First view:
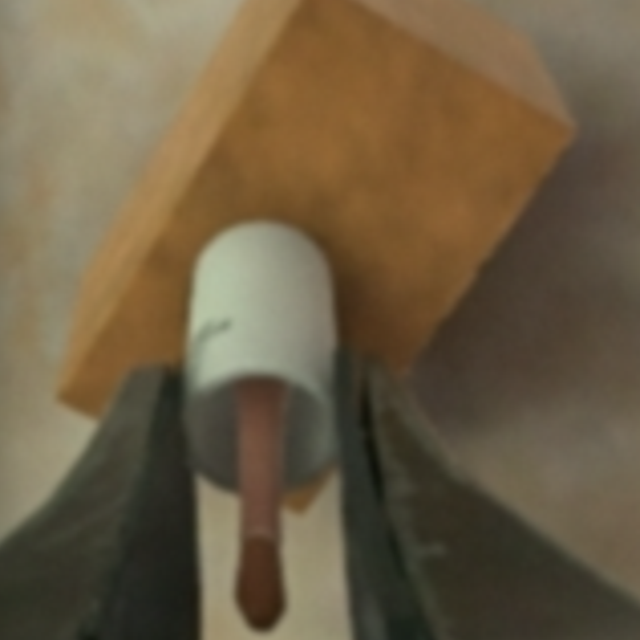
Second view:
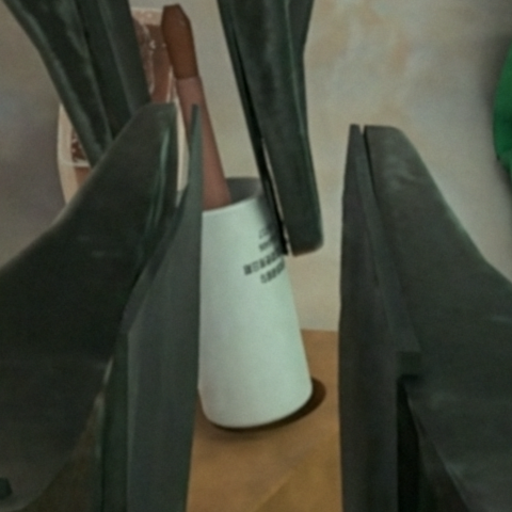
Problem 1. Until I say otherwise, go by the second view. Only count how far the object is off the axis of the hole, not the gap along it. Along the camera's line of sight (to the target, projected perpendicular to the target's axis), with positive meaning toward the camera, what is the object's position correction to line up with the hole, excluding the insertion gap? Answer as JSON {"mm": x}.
{"mm": -4}

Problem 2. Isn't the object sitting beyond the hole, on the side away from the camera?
No

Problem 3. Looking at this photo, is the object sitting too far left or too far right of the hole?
It's sitting too far left.

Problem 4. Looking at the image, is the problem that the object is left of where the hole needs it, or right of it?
It's left of it.
